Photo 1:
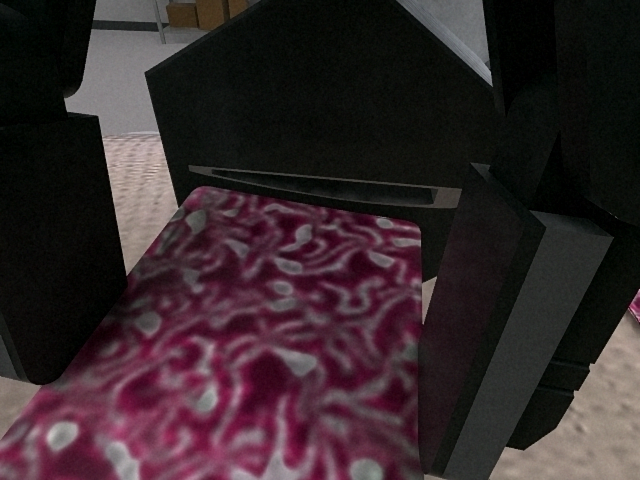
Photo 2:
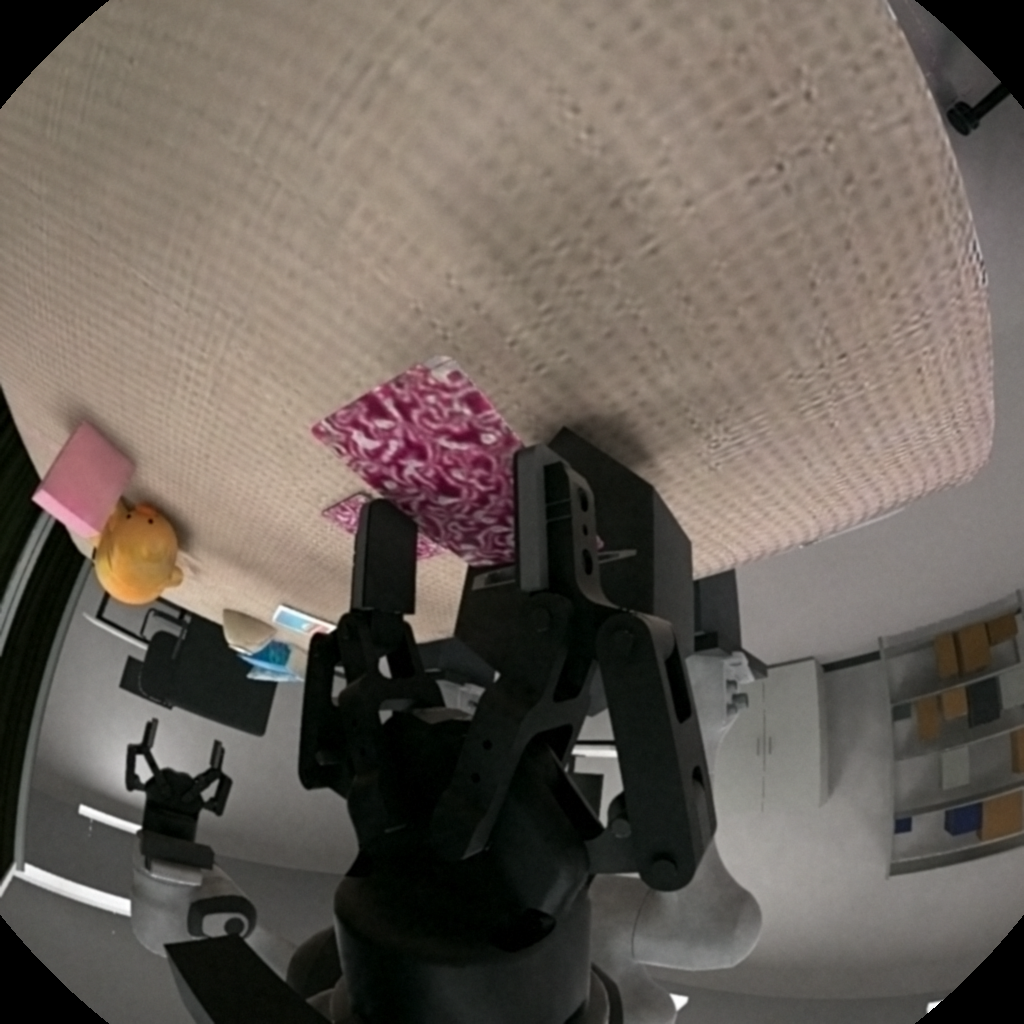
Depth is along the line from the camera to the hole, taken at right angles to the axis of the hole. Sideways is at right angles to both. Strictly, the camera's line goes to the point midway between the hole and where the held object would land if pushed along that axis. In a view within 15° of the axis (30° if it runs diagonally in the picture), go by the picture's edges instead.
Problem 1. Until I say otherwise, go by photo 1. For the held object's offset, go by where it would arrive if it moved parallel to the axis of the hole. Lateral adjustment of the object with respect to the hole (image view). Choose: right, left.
Right
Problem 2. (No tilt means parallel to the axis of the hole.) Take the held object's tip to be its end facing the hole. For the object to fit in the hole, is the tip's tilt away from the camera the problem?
No
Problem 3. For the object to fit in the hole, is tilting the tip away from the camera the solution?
Yes
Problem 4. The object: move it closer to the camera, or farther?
Farther
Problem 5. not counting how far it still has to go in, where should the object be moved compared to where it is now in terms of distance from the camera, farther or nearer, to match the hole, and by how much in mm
farther, 2 mm
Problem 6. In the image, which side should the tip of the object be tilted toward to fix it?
Left
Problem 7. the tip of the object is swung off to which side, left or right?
right
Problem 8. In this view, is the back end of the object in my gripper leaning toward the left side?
Yes
